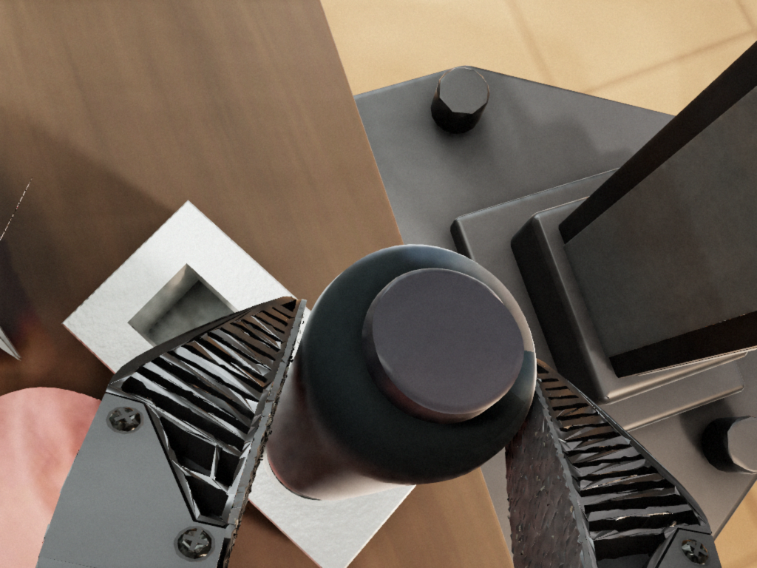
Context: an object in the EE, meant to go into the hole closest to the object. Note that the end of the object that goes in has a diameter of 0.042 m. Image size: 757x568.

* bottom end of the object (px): (319, 442)
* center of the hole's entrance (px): (320, 443)
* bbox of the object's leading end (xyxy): [265, 389, 372, 499]
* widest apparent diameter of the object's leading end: 110 px
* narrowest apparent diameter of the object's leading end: 107 px
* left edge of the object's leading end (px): (265, 441)
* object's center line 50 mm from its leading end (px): (351, 416)
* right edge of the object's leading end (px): (372, 444)
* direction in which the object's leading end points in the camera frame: [-0.25, 0.34, 0.91]
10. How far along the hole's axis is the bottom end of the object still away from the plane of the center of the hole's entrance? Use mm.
Can't tell exactly from nearly end-on: probably 3 to 32 mm. A side view would settle it.
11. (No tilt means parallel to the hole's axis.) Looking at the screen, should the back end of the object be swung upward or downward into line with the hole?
downward
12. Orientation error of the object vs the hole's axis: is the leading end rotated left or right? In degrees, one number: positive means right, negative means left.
-10
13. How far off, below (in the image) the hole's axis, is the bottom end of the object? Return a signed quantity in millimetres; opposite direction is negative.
-0.2
